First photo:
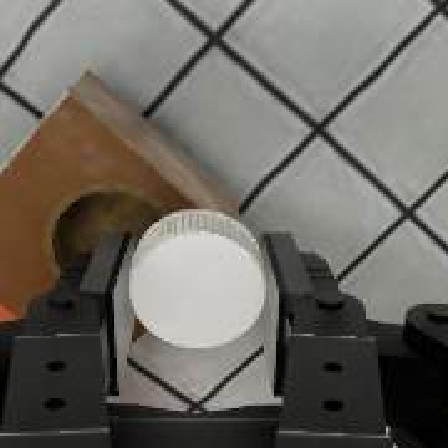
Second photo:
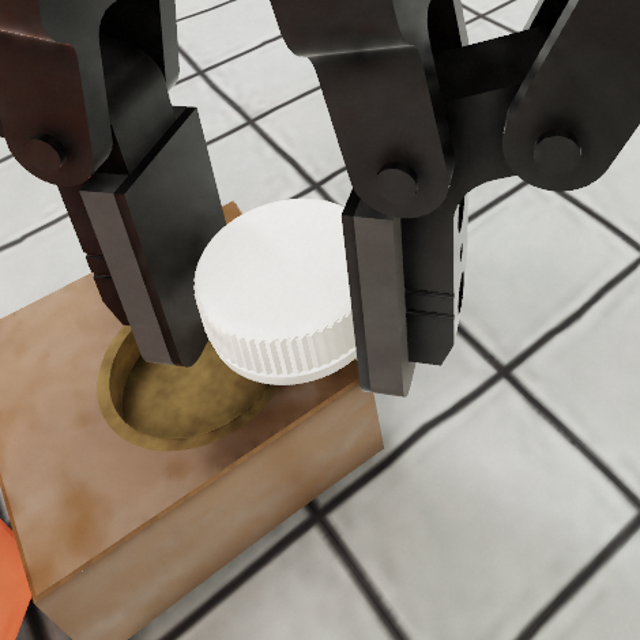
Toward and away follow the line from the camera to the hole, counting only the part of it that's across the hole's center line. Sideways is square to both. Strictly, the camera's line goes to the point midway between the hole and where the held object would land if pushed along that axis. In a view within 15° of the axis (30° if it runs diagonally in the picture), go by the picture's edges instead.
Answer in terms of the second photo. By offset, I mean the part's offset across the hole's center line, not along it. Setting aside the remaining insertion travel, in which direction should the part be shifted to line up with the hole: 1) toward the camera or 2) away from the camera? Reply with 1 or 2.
2
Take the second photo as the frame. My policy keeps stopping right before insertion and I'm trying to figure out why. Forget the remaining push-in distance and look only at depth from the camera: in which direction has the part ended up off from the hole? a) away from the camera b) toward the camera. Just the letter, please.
b
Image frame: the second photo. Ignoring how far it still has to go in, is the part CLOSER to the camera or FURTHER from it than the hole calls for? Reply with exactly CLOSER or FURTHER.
CLOSER
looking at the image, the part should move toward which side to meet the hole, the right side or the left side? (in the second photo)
the left side
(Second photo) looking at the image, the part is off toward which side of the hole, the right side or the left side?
the right side
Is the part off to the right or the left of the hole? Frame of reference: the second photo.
It's off to the right.
